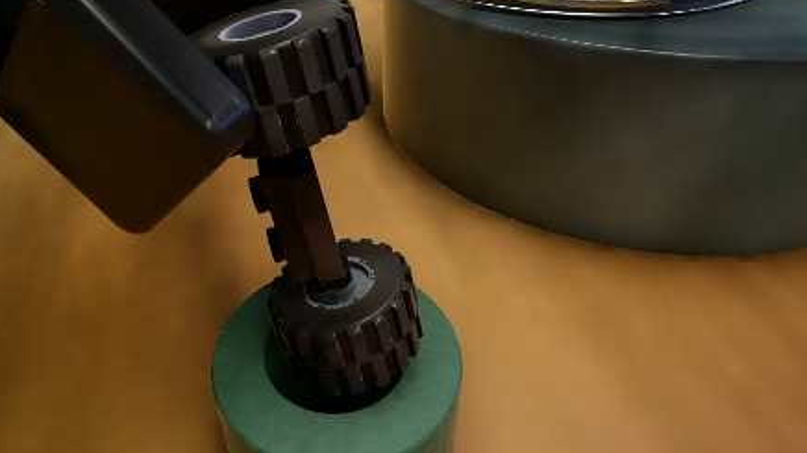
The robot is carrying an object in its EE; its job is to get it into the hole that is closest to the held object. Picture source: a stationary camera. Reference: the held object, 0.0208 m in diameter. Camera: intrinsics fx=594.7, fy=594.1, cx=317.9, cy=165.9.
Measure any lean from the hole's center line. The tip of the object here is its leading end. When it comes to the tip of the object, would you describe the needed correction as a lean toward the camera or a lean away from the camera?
Away

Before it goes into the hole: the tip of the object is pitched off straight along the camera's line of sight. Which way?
Toward the lens

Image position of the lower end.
(354, 339)

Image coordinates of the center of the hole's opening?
(335, 349)

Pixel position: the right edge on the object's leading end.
(423, 326)

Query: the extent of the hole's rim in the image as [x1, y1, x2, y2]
[263, 296, 407, 413]

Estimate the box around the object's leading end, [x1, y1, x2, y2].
[287, 291, 424, 397]

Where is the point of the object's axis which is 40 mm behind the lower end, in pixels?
(281, 96)

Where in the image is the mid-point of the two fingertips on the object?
(255, 119)

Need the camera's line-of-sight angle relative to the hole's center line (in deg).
39°

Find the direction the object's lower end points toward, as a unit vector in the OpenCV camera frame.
[0.24, 0.85, 0.47]

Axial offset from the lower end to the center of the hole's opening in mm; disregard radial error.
2 mm

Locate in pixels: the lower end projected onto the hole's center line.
(334, 338)

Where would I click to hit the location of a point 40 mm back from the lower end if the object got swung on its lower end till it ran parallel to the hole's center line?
(342, 98)
